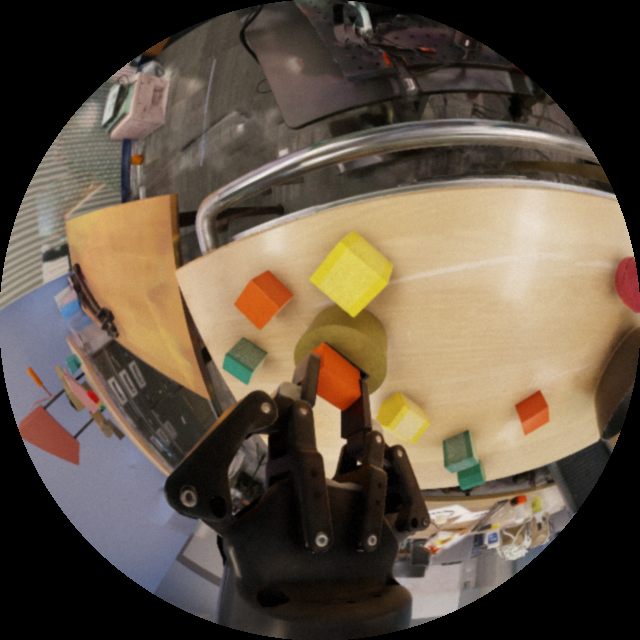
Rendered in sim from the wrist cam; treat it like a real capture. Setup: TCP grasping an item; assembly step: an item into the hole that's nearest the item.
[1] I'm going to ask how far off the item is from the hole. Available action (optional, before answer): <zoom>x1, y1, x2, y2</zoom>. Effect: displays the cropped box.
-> <zoom>270, 300, 390, 420</zoom>
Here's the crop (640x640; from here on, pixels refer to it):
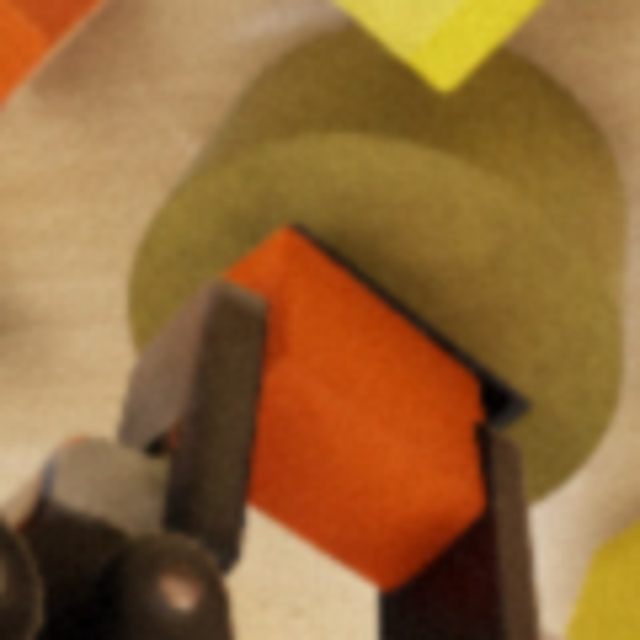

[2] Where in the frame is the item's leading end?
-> (337, 339)

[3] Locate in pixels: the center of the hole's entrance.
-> (365, 362)

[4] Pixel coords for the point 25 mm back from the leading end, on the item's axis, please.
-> (334, 478)

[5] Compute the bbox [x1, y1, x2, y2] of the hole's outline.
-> [216, 235, 516, 472]

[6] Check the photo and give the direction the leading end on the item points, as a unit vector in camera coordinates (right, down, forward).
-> [0.06, -0.50, 0.86]

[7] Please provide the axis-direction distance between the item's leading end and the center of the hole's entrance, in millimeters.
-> 5 mm

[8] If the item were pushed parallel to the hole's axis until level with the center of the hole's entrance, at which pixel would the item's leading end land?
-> (345, 318)

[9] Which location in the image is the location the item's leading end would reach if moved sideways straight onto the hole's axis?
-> (358, 383)

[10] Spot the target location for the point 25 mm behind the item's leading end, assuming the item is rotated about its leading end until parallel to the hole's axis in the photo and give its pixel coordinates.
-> (287, 466)

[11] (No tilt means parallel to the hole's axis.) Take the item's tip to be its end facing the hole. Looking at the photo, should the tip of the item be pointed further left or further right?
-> It should be pointed further right.

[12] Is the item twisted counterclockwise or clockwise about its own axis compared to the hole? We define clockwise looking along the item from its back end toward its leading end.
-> clockwise

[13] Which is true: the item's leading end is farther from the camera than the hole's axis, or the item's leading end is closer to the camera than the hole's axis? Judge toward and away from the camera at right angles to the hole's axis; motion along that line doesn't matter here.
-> closer

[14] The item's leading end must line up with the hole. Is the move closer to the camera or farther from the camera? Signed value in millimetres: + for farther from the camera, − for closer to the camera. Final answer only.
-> +6

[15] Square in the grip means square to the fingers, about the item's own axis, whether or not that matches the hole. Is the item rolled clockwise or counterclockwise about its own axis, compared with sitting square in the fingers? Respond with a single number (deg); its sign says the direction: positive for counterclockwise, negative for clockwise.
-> -9
